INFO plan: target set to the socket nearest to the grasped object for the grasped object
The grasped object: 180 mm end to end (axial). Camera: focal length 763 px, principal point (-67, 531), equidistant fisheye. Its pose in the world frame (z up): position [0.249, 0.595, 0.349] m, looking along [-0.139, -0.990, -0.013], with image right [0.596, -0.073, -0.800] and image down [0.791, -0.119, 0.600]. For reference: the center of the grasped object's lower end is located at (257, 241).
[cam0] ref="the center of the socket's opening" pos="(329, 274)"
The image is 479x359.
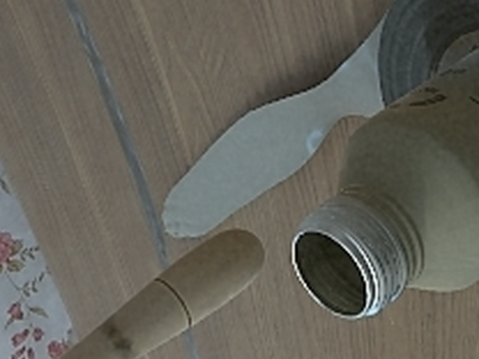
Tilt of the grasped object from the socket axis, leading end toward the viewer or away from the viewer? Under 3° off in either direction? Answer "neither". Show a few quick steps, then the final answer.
Leading end at (257, 241)
50 mm back along its center line: (126, 335)
If it were straight, that would be at (130, 333)
The difference has a component of 5.0 px away from the viewer
At about 1.35 px/mm, that's 5.0 / 1.35 = 3.7 mm
Its tail end leans asin(3.7 / 50) = 4° that way, so its leading end points toward the viewer
So: toward

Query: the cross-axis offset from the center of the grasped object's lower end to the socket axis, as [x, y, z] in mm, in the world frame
[18.8, -12.4, 0.0]

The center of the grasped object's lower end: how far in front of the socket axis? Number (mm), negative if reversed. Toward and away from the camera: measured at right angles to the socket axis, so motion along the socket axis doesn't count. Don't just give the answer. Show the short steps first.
Leading end at (257, 241), socket at (329, 274)
Gap along the axis ≈ 21.1 mm
Pushed straight in, it lands at (302, 209)
Its miss has a component of 18.0 px toward the viewer
Scale that way ≈ 1.87 px/mm
Offset = 18.0 / 1.87 = 9.6 mm
So: 9.6

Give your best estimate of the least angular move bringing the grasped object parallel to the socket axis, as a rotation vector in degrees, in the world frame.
[-4, 1, 0]
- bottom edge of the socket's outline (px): (357, 314)
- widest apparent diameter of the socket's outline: 97 px
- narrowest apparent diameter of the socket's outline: 54 px
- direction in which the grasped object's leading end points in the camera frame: [0.80, -0.59, -0.06]
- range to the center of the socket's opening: 24.9 cm
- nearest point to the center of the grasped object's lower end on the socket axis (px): (285, 308)
